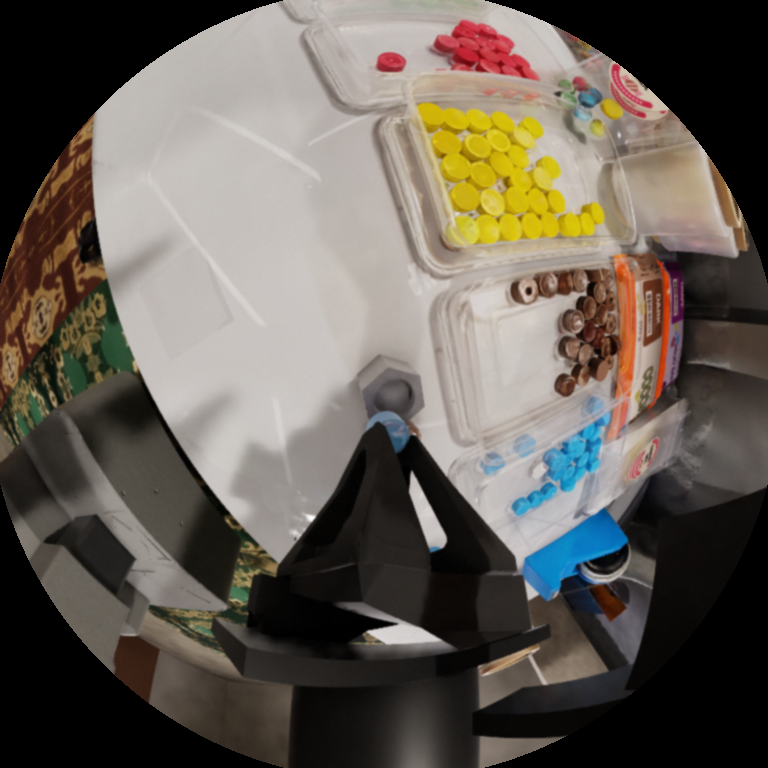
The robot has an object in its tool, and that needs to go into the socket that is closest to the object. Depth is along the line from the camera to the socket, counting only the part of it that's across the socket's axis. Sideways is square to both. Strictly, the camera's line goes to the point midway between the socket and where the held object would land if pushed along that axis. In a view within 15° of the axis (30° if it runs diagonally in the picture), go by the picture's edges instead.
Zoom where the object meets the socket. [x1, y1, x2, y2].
[310, 340, 450, 480]
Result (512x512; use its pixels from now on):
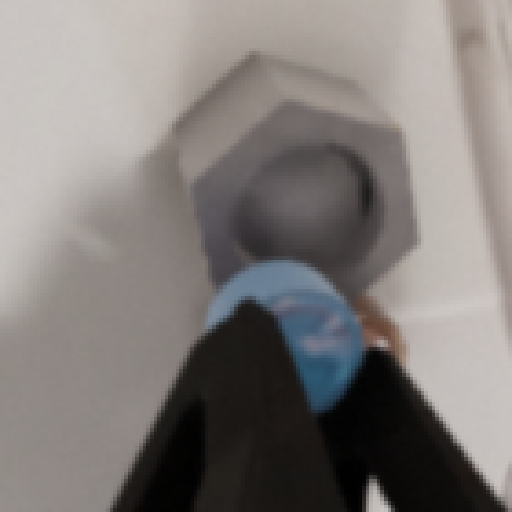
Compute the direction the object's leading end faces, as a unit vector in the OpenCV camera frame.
[-0.25, -0.28, 0.93]
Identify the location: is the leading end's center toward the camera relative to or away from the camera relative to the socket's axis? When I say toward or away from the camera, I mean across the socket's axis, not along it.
away
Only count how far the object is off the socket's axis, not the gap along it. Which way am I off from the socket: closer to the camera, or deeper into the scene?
Deeper into the scene.
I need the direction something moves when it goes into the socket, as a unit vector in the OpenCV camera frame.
[-0.17, -0.32, 0.93]
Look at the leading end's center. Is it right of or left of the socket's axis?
left
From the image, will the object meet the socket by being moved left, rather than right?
No
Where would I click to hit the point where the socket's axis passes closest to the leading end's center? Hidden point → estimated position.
x=323, y=244
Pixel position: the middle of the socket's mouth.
x=308, y=216
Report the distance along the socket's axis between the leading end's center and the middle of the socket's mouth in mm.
10.1 mm
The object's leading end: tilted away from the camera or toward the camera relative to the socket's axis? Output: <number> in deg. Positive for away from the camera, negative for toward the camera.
0
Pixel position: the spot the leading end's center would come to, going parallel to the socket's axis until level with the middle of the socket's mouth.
x=260, y=290
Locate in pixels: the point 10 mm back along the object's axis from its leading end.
x=291, y=354
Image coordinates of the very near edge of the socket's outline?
x=278, y=147
